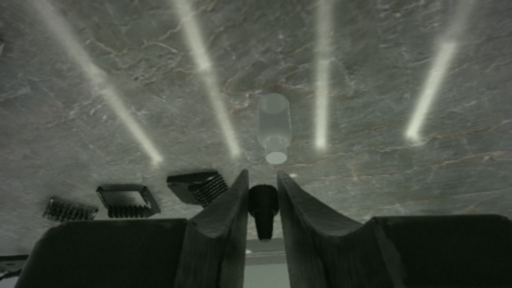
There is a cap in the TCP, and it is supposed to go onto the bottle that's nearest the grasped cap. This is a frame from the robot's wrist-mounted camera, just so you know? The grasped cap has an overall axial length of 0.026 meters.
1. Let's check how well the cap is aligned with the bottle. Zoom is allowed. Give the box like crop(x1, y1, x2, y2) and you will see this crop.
crop(200, 110, 360, 270)
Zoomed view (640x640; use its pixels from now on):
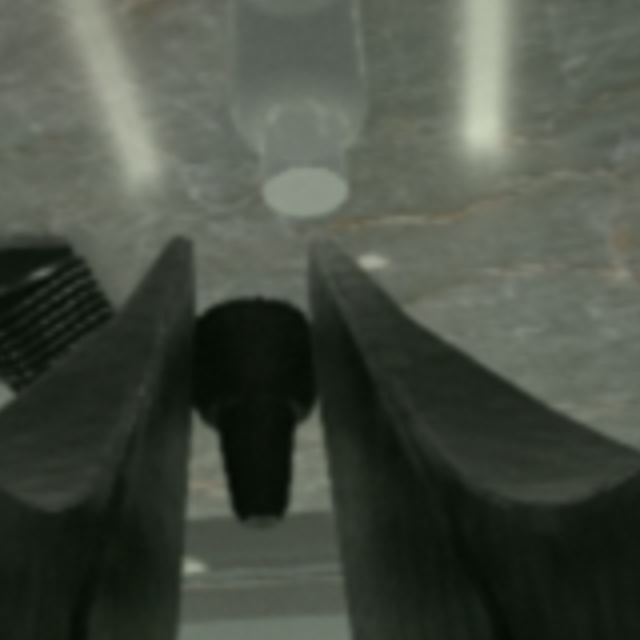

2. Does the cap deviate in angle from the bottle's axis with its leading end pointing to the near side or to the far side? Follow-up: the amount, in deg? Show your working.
If it were straight, the cap would be seen about 61° from end-on
It's seen about 60° from end-on
Its back end leans 61 - 60 = 1° to the near side, so its leading end points to the far side
Answer: Far side, 1°

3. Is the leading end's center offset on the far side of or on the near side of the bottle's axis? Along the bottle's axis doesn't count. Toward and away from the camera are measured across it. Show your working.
Leading end at [250, 327], bottle at [305, 192]
Gap along the axis ≈ 18.9 mm
Pushed straight on, it lands at [248, 207]
Its miss has a component of 12.5 px to the far side
Scale that way ≈ 4.18 px/mm
Offset = 12.5 / 4.18 = 3.0 mm
Answer: Far side

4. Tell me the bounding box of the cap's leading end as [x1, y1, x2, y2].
[192, 296, 309, 355]

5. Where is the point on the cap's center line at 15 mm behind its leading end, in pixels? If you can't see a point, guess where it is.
[256, 436]

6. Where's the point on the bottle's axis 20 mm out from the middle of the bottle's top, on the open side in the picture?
[313, 321]

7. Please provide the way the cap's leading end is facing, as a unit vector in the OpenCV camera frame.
[-0.03, -0.77, 0.64]

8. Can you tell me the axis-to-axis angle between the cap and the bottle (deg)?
2°
